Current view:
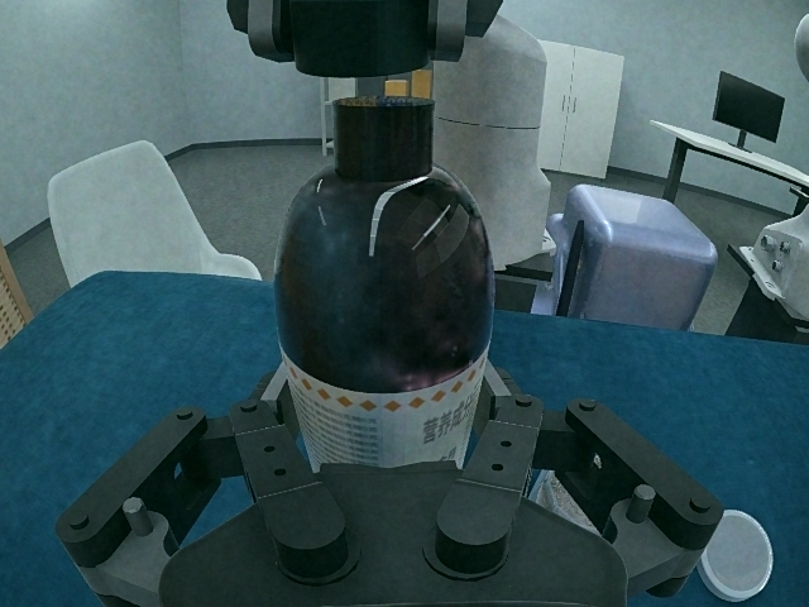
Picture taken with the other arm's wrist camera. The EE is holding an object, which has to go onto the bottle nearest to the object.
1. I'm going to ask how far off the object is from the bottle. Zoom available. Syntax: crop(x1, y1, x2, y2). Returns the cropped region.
crop(230, 0, 520, 290)
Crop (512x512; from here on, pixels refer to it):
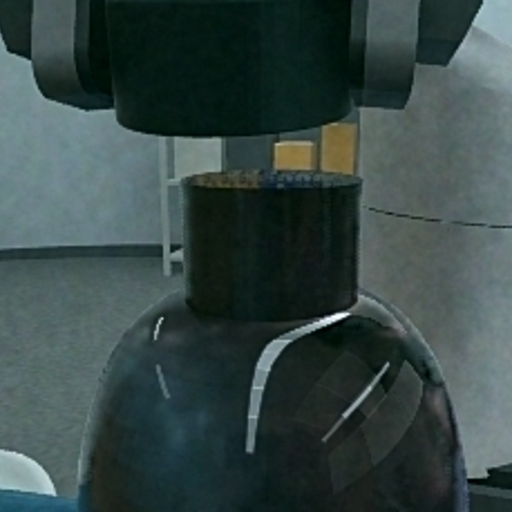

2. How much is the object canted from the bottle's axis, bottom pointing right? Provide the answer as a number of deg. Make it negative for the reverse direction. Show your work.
Bottom at [234, 106]
10 mm back along its center line: [232, 27]
If it were straight, that would be at [234, 27]
The difference has a component of 1.8 px left
At about 8.75 px/mm, that's 1.8 / 8.75 = 0.2 mm
Its back end leans asin(0.2 / 10) = 1° that way, so its bottom points right
Answer: 1

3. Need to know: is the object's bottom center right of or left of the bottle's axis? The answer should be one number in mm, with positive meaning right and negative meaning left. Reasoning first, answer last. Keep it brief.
Bottom at [234, 106], bottle at [271, 176]
Gap along the axis ≈ 9.6 mm
Pushed straight on, it lands at [234, 182]
Its miss has a component of 36.8 px left
Scale that way ≈ 7.94 px/mm
Offset = 36.8 / 7.94 = 4.6 mm
Answer: -4.6

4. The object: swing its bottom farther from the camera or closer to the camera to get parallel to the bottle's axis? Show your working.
If it were straight, the object would be seen about 90° from end-on
It's seen about 76° from end-on
Its back end leans 90 - 76 = 14° closer to the camera, so its bottom points farther from the camera
Answer: Closer

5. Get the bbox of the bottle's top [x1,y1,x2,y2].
[180, 168, 363, 186]

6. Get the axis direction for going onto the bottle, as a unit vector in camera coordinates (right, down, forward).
[-0.02, 0.82, 0.57]

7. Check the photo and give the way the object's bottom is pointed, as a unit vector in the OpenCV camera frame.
[-0.02, 0.67, 0.75]

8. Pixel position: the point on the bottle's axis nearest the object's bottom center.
[272, 106]
